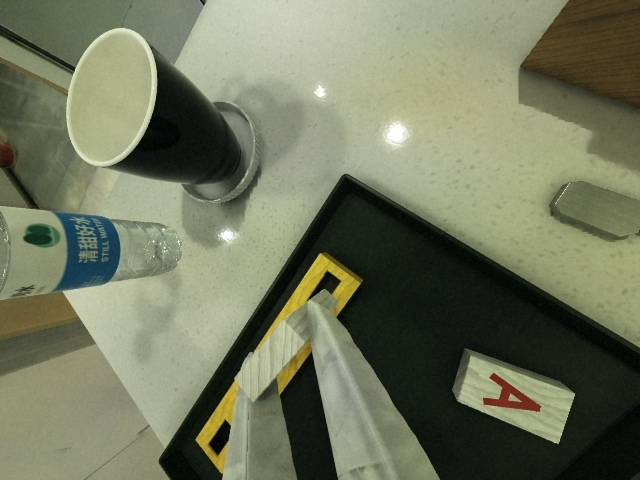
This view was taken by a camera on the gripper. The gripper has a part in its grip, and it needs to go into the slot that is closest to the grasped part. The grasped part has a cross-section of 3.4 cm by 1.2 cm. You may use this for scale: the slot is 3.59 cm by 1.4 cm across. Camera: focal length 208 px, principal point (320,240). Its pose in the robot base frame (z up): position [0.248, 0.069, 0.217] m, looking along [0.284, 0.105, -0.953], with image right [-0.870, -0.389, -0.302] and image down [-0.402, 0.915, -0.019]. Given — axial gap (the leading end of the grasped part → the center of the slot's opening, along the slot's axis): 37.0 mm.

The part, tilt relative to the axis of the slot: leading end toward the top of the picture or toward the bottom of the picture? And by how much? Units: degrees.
0 degrees
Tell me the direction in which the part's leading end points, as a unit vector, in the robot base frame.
[0.00, 0.00, -1.00]
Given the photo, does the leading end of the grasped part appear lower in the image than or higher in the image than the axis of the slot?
lower
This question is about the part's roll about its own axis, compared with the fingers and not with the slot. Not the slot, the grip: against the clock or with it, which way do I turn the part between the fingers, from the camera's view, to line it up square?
with
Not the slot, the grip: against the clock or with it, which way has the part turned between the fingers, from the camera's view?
against
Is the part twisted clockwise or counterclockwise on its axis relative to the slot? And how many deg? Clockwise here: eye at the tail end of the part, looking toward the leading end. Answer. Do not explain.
5 degrees clockwise
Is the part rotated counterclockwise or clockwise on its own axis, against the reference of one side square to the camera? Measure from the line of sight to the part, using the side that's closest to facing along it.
counterclockwise
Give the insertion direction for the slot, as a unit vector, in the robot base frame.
[0.00, 0.00, -1.00]
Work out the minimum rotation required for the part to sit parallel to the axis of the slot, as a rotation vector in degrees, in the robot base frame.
[0, 0, 0]
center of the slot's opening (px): (321,293)
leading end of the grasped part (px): (315,314)
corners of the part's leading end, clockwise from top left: (324,288), (339,301), (305,340), (292,326)
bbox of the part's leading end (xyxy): [292, 288, 339, 340]
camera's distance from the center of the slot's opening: 17.4 cm
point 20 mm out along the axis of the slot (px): (313,299)
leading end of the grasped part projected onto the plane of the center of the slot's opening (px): (330,299)
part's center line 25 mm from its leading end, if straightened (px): (299,329)
